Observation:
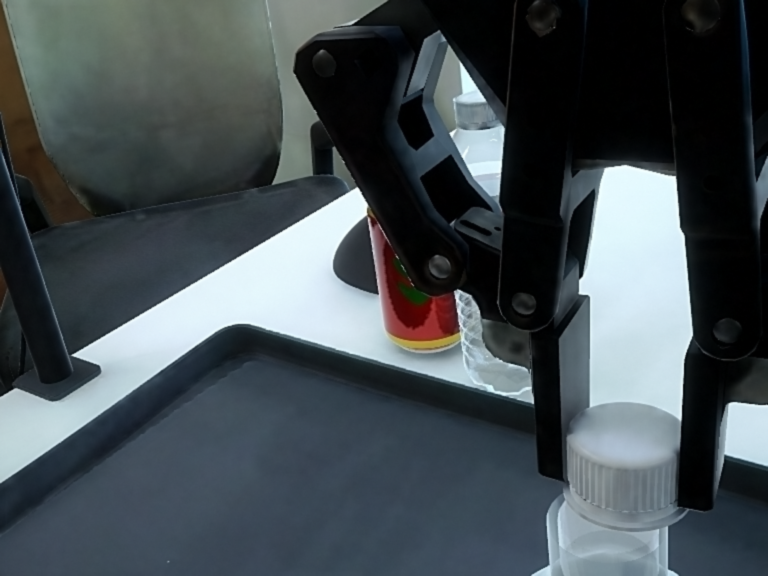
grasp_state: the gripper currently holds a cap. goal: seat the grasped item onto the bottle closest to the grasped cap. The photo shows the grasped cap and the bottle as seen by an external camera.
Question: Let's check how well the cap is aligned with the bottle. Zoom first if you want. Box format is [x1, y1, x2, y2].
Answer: [528, 336, 768, 576]
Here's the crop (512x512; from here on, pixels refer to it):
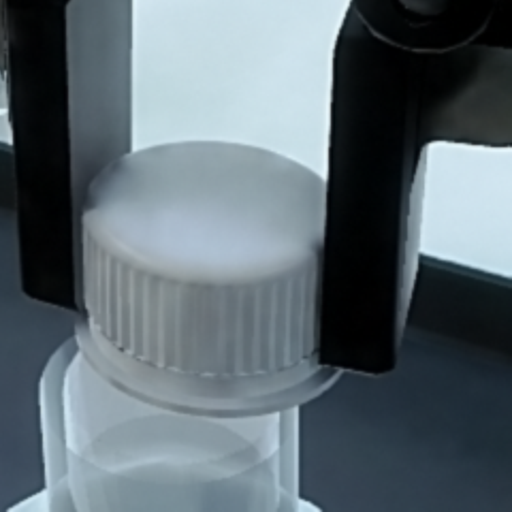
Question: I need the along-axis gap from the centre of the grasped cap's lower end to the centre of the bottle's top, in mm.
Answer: 7.2
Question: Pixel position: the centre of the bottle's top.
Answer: [170, 387]
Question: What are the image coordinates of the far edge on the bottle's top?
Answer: [170, 318]
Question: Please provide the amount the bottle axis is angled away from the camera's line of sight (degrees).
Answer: 48
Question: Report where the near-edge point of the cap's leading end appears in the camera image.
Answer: [213, 421]
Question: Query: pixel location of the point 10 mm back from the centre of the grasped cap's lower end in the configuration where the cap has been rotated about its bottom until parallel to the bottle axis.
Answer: [209, 258]
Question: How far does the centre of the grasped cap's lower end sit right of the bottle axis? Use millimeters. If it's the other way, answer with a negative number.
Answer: +4.1
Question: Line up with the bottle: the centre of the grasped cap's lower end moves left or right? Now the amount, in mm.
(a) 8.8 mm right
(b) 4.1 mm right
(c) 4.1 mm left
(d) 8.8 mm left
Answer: c
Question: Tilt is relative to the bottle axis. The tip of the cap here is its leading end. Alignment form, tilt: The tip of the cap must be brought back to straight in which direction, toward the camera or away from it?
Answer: The tip must be brought back 4° away from the camera.
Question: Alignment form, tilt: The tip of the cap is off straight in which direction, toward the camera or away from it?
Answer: The tip is off straight by 4° toward the camera.
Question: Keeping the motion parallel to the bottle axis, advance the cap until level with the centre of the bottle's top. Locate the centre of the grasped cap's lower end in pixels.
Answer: [211, 389]
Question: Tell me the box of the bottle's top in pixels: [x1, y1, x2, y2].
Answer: [63, 318, 280, 463]
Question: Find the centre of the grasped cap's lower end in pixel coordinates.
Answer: [210, 336]
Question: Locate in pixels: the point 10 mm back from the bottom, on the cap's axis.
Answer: [211, 254]
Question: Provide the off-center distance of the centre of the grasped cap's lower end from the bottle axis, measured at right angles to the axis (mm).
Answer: 4.1
